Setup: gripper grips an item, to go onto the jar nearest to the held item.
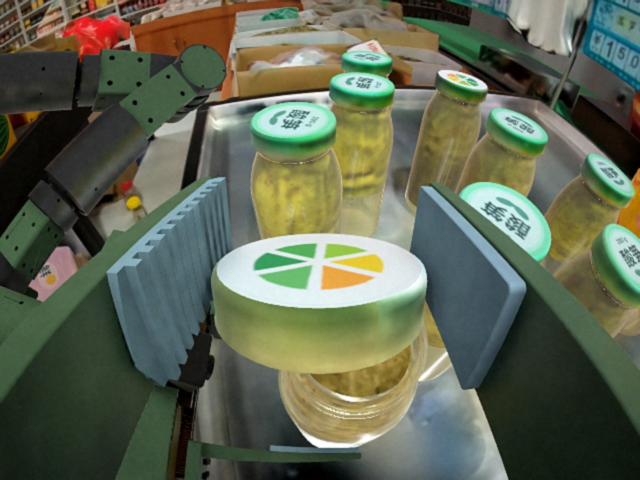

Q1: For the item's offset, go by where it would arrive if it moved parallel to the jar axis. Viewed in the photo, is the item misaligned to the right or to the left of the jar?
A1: Left
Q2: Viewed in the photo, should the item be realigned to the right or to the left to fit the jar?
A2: Right
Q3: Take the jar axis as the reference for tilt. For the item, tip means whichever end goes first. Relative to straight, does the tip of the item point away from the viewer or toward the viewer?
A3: toward
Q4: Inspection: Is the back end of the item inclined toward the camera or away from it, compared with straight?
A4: The back end is inclined 33° away from the camera.
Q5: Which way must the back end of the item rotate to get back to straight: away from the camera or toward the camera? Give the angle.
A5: Toward the camera, 33°
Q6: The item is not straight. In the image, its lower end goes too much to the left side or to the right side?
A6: right
